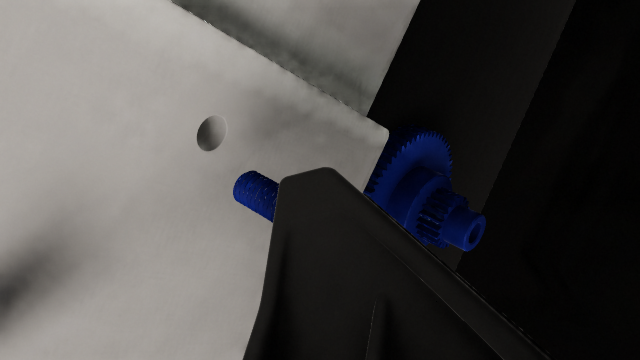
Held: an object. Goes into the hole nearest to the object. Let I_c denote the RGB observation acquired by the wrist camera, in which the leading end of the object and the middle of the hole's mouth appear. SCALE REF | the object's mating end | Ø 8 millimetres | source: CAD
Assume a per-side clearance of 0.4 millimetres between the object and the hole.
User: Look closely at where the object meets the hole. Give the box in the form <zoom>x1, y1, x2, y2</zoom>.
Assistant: <zoom>160, 60, 310, 210</zoom>
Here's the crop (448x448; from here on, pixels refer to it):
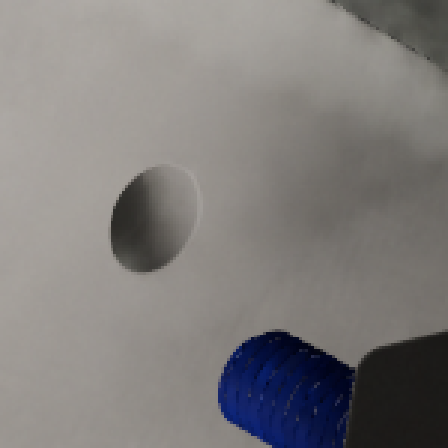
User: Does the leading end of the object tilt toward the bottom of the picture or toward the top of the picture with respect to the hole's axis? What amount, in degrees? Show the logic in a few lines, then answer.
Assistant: Leading end at [257, 376]
10 mm back along its center line: [347, 427]
If it were straight, that would be at [348, 427]
The difference has a component of 0.1 px toward the top of the picture
At about 13.76 px/mm, that's 0.1 / 13.76 = 0.0 mm
Its tail end leans asin(0.0 / 10) = 0° that way
Answer: 0 degrees
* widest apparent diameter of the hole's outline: 111 px
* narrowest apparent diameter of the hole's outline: 79 px
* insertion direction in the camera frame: [-0.73, -0.37, 0.58]
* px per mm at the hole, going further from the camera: 9.0
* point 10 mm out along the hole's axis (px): [237, 261]
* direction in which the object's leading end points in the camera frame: [-0.72, -0.37, 0.58]
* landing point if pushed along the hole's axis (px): [114, 295]
